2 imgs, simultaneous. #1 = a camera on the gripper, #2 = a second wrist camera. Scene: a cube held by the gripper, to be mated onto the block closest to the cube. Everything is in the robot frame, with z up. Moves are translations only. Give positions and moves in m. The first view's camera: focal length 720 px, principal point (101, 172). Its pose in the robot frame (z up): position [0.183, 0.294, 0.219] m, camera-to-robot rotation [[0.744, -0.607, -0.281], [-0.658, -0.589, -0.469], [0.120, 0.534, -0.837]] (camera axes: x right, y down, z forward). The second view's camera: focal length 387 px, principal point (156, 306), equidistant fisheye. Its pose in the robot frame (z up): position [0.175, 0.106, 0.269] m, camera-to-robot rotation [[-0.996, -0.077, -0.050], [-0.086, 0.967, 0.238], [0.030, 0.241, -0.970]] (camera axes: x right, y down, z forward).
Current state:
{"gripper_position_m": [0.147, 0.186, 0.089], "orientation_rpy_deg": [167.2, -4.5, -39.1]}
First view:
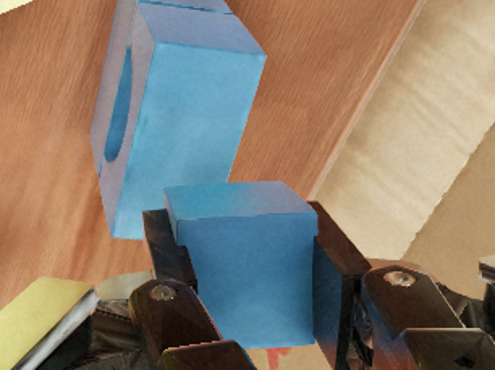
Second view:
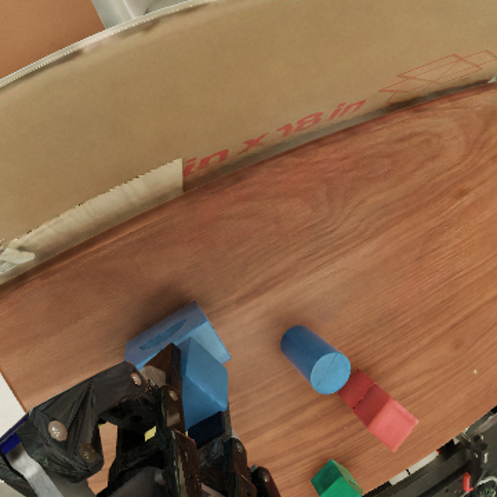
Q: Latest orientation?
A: [167.2, -4.5, -39.1]

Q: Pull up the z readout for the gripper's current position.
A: 0.089 m

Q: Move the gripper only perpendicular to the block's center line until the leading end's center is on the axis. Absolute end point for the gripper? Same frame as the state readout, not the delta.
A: [0.150, 0.197, 0.089]
